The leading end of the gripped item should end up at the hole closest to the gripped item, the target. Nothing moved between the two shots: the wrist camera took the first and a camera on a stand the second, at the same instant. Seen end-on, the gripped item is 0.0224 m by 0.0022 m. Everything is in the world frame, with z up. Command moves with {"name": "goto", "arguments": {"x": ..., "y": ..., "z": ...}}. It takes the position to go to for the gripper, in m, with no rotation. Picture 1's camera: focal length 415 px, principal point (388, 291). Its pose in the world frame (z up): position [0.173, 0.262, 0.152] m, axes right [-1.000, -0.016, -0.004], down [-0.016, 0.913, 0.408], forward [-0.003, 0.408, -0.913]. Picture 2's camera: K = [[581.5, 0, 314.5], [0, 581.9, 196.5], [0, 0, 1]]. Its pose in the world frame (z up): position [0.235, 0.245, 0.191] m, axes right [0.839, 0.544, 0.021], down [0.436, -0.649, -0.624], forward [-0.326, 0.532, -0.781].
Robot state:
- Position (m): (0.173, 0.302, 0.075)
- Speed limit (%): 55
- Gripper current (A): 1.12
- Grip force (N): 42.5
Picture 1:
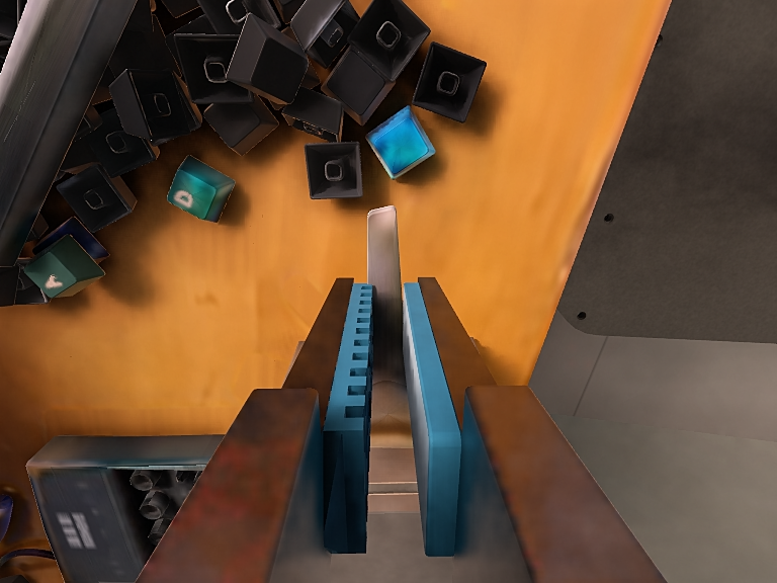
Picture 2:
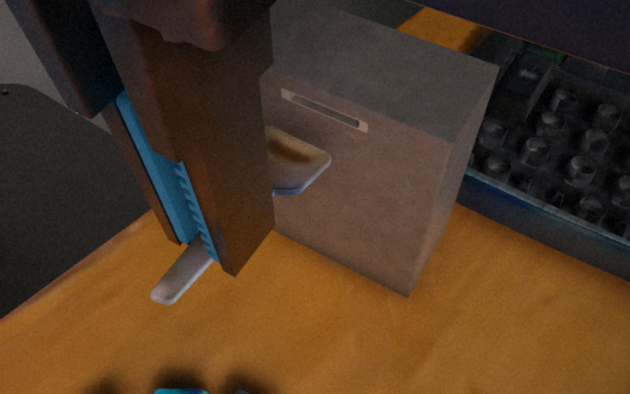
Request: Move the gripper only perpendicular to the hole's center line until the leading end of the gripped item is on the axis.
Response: {"name": "goto", "arguments": {"x": 0.173, "y": 0.302, "z": 0.077}}
